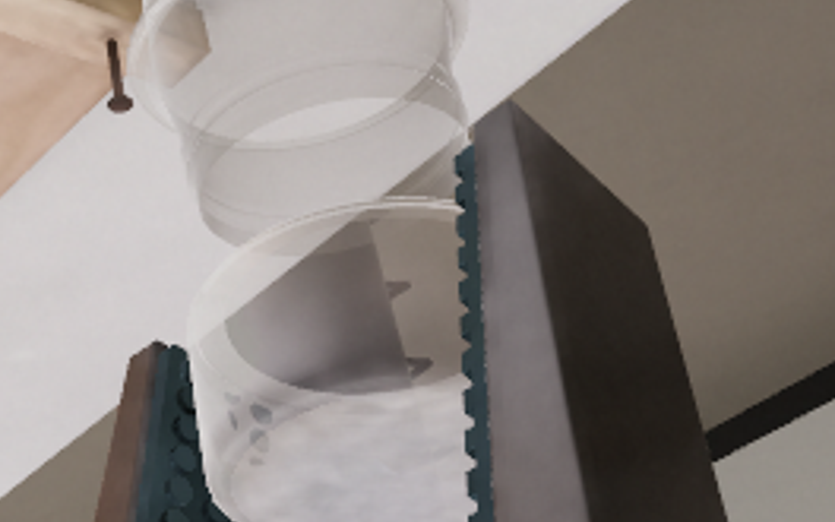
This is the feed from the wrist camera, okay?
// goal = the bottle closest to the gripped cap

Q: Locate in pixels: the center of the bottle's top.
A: [331, 160]

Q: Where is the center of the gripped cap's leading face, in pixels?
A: [380, 313]

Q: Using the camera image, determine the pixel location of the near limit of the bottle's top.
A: [309, 77]

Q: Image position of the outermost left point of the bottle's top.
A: [190, 197]

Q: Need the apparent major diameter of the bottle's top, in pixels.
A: 288

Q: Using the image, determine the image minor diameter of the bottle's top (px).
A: 155

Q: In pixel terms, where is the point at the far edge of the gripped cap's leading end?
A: [402, 408]

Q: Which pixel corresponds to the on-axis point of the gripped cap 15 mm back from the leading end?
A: [396, 432]

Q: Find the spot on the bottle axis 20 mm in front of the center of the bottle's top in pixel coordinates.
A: [370, 310]

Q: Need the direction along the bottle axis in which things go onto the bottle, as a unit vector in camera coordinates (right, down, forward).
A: [-0.24, -0.88, 0.42]

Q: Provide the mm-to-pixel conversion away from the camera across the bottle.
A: 4.6

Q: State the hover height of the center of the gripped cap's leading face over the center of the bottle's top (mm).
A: 21

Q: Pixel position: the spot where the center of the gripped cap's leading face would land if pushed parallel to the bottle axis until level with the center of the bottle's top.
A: [339, 157]

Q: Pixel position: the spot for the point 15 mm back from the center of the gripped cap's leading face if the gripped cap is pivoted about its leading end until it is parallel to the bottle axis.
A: [413, 437]

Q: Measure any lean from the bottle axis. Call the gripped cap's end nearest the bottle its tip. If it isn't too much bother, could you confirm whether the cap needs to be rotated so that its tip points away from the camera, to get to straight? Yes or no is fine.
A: No

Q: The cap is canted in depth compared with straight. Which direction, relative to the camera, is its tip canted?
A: Away from the camera
